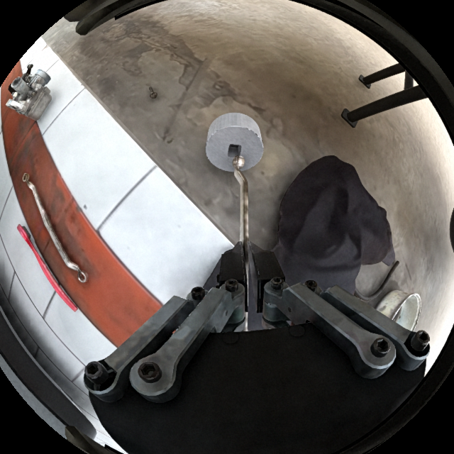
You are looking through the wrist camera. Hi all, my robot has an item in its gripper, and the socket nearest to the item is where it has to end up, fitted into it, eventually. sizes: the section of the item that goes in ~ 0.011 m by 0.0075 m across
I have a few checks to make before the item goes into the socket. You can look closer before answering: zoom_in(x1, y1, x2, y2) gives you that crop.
zoom_in(190, 110, 290, 210)
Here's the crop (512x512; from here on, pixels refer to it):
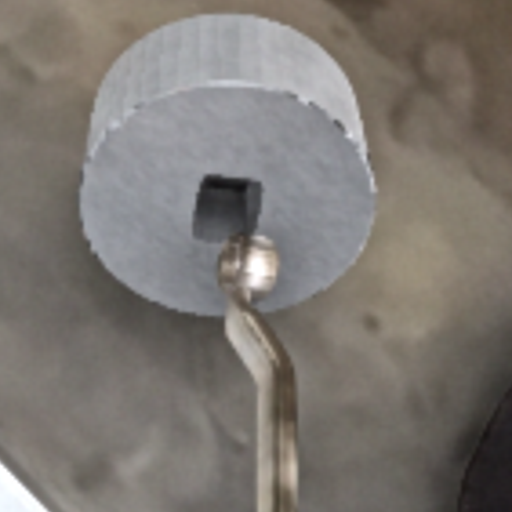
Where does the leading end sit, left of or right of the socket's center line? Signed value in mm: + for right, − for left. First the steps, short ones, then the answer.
Leading end at (244, 239), socket at (227, 211)
Gap along the axis ≈ 8.7 mm
Pushed straight in, it lands at (243, 210)
Its miss has a component of 16.5 px right
Scale that way ≈ 5.66 px/mm
Offset = 16.5 / 5.66 = 2.9 mm
Final answer: 2.9
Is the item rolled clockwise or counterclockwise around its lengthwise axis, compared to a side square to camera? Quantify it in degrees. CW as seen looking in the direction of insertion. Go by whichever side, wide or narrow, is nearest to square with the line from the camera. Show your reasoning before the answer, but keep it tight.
Across its leading end, its midline runs from (226, 234) to (262, 244)
Square to the camera, that would run from (224, 239) to (264, 239)
So it's rolled about 27° clockwise
Final answer: 27 deg clockwise
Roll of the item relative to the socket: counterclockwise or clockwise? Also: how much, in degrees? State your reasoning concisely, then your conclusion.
Across its leading end, its midline runs from (226, 234) to (262, 244)
Matched to the socket, that would run from (224, 237) to (264, 241)
So it's rolled about 16° clockwise
Final answer: 16 deg clockwise
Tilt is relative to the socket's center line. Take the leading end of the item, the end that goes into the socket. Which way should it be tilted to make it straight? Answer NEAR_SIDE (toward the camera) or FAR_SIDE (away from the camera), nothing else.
FAR_SIDE
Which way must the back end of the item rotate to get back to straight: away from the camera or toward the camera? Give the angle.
Toward the camera, 16°
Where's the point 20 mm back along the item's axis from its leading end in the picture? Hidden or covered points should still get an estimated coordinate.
(247, 338)
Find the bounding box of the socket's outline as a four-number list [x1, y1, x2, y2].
[189, 173, 266, 247]
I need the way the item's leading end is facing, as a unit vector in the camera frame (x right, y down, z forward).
[0.01, -0.97, 0.25]
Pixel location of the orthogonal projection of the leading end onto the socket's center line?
(227, 240)
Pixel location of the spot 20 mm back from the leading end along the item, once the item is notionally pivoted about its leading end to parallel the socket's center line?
(247, 317)
